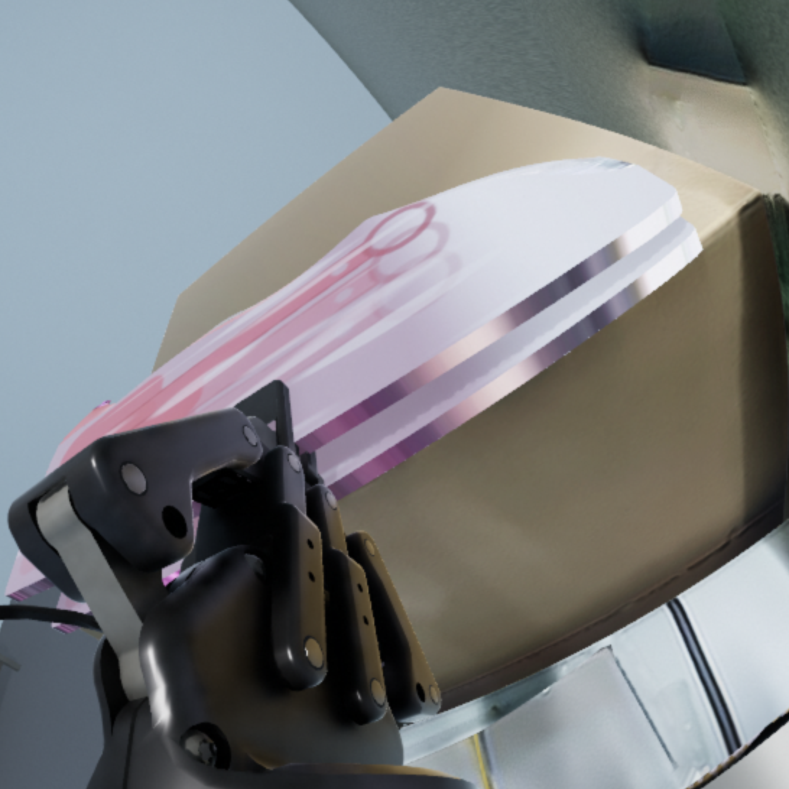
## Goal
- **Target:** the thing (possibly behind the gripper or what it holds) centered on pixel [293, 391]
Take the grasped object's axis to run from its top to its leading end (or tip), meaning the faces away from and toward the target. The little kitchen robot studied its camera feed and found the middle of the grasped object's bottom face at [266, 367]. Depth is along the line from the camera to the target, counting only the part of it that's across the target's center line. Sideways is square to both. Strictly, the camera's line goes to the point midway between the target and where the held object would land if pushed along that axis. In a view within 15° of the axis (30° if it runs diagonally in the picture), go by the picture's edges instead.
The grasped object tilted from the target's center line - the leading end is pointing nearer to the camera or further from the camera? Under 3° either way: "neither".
further
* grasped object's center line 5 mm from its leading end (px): [258, 358]
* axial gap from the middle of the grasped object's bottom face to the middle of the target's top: 15.5 mm
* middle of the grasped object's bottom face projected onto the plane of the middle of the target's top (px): [292, 393]
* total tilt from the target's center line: 4°
